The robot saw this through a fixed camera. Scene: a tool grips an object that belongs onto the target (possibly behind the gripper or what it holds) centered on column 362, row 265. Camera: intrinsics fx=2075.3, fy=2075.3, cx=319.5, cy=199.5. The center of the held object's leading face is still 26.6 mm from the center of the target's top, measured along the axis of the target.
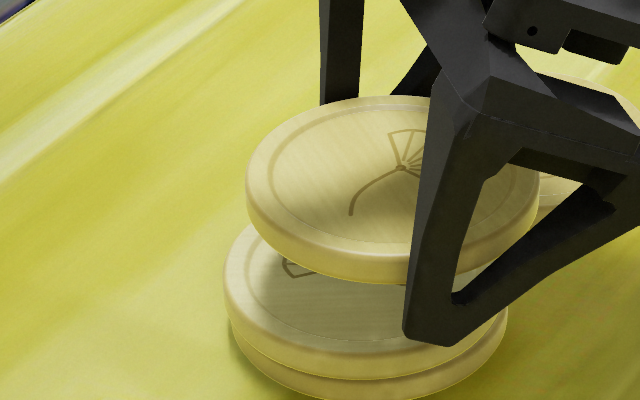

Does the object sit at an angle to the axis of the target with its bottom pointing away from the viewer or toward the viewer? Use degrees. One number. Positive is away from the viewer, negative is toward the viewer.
-1
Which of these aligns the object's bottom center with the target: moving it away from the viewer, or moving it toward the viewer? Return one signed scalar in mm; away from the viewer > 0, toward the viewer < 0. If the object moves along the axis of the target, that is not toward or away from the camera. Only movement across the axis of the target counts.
+6
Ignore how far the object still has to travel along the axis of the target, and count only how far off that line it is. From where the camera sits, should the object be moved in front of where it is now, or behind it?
behind
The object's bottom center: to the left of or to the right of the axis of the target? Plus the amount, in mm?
8 mm right
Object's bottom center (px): (392, 199)
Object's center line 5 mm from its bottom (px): (391, 184)
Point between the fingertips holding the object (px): (380, 251)
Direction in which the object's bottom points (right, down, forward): [0.02, 0.82, 0.57]
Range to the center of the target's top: 56.9 cm
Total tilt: 1 degree
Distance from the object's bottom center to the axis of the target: 10 mm
